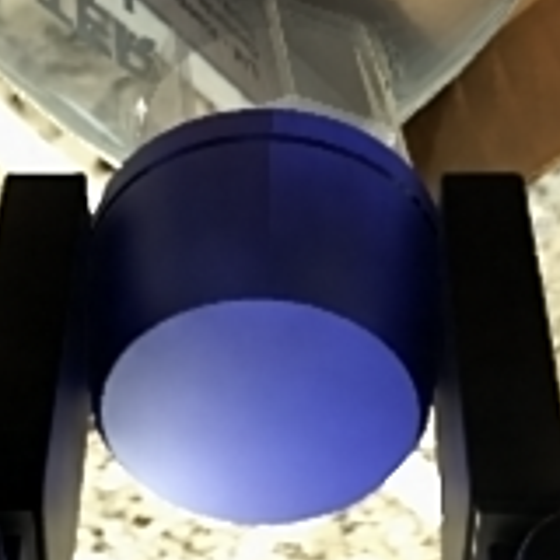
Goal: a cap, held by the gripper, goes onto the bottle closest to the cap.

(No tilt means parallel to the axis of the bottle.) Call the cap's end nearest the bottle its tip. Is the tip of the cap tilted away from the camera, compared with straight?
Yes
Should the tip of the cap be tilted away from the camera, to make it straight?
No
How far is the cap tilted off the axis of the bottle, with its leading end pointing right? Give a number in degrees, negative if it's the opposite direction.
8
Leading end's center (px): (264,245)
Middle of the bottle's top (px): (283,211)
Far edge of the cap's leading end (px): (287,374)
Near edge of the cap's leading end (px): (238,100)
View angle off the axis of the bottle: 40 deg
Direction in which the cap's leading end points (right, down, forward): [0.06, -0.58, 0.81]
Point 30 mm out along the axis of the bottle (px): (330,458)
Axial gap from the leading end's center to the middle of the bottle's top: 4.3 mm
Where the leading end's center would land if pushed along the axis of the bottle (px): (259,215)
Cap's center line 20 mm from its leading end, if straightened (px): (292,408)
